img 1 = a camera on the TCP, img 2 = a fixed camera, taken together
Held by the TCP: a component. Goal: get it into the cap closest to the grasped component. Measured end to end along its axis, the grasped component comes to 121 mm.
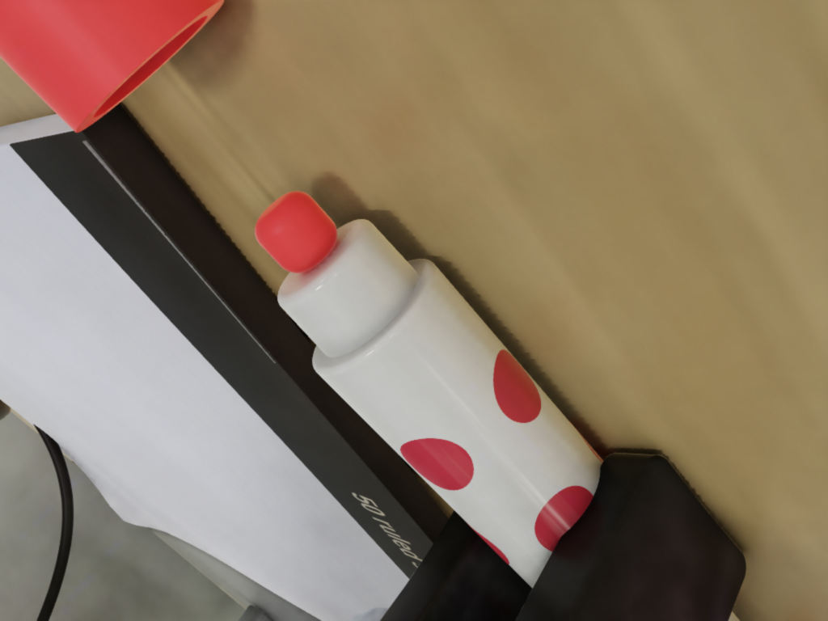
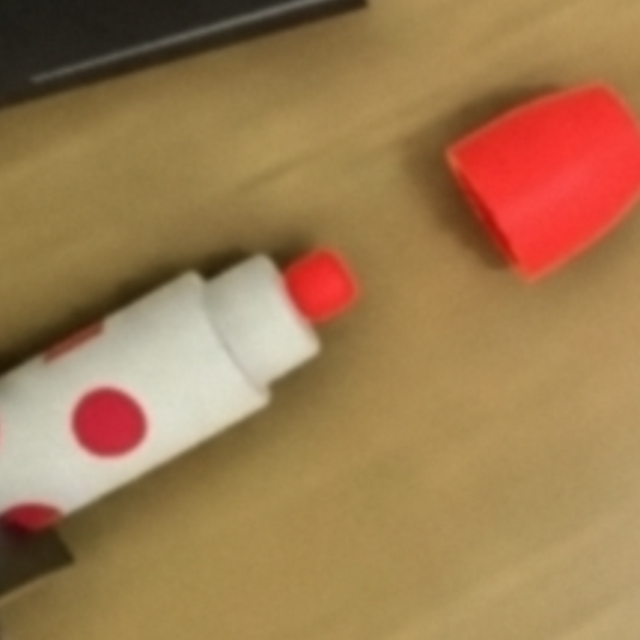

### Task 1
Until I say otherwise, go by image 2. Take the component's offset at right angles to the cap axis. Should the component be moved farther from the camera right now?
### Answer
No
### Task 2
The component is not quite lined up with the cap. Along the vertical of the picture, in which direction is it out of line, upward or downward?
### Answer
Upward
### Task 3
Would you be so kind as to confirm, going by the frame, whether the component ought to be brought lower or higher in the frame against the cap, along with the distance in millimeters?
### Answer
Lower, 2.9 mm
